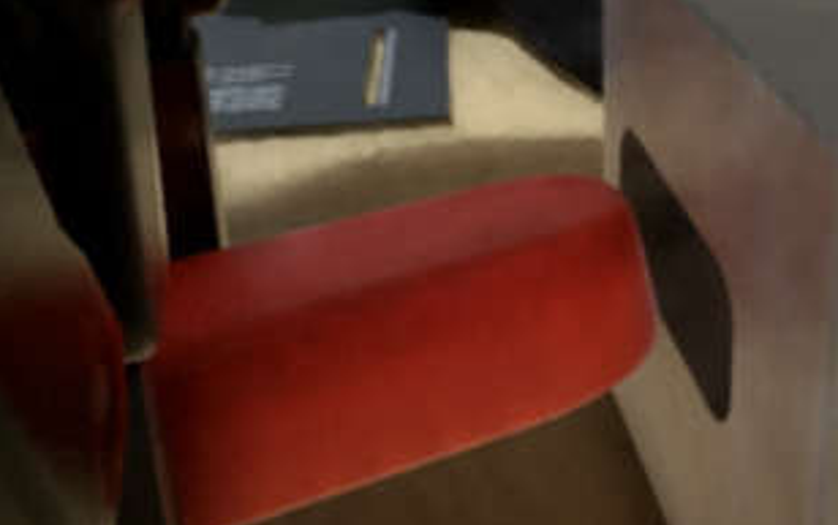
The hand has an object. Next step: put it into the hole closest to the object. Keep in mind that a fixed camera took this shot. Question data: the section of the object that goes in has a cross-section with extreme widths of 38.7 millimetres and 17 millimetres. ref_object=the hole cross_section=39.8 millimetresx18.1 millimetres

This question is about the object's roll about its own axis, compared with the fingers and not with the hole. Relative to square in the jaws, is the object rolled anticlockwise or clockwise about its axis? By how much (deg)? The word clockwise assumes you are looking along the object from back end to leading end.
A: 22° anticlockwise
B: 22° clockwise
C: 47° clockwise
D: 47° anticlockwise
A
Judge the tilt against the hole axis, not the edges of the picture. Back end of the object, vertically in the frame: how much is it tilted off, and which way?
7°, down
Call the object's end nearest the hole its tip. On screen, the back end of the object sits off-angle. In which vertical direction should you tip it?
Up
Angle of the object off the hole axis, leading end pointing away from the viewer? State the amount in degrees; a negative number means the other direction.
-7
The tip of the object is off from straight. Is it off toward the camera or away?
toward
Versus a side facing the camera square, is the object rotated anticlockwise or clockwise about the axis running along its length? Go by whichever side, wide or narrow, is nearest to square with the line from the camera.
clockwise
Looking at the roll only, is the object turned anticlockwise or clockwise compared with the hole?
anticlockwise
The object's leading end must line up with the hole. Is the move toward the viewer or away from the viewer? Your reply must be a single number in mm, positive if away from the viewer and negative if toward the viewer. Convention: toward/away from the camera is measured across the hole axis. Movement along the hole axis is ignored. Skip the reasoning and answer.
3.8
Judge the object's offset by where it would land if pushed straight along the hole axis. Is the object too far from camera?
No
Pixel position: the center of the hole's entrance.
[667, 257]
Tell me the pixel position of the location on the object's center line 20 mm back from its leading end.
[451, 306]
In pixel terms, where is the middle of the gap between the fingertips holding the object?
[105, 489]
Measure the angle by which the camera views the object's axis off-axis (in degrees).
83°
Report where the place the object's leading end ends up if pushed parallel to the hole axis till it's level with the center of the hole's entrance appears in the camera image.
[674, 246]
